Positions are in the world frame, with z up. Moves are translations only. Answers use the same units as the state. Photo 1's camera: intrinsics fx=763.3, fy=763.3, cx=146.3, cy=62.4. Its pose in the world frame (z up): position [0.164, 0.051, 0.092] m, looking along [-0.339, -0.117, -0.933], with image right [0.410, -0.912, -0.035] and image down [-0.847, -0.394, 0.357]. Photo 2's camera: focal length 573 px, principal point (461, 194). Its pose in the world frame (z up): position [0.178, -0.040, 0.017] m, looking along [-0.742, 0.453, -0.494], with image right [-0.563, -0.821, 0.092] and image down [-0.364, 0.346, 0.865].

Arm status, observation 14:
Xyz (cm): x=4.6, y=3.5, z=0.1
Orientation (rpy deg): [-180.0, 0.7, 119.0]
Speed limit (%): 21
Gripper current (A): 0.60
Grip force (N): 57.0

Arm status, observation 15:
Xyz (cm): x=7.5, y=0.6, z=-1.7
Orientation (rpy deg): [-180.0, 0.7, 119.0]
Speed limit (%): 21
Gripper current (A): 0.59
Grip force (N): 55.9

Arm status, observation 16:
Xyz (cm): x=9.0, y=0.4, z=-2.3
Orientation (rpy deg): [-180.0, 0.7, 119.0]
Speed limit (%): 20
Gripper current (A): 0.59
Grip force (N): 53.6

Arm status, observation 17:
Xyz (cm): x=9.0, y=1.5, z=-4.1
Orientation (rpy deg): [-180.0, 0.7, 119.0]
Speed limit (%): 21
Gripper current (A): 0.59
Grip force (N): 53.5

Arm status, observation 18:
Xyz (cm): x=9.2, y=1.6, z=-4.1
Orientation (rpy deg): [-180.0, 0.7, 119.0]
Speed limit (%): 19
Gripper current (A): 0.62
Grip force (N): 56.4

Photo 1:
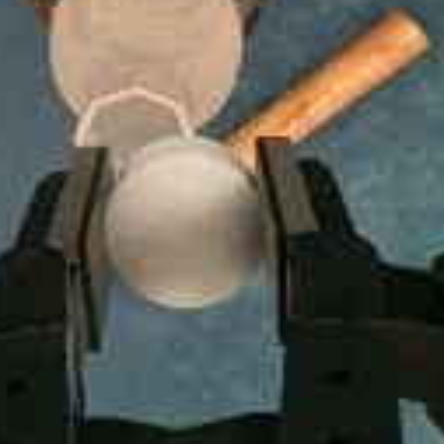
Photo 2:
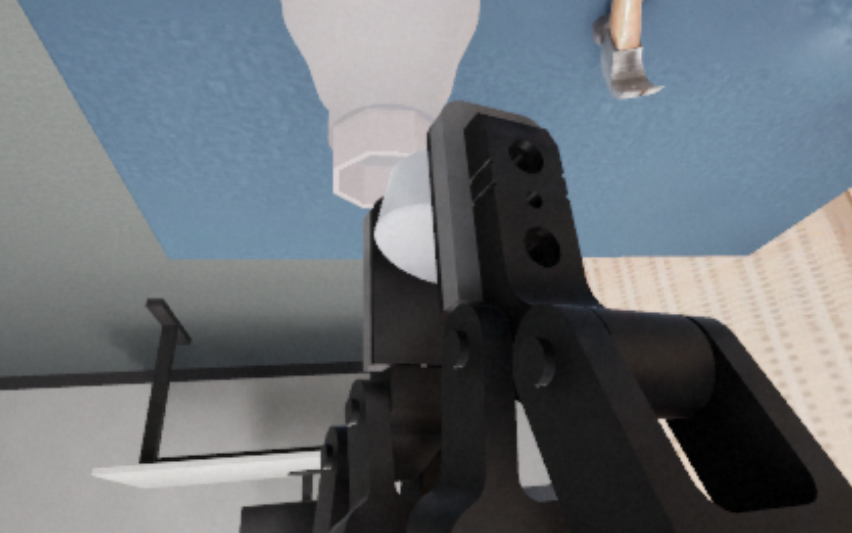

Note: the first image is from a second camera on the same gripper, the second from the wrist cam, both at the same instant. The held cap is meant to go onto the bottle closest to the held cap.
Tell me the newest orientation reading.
[-180.0, 0.7, 119.0]
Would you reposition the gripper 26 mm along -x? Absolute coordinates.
x=6.6, y=1.6, z=-4.1
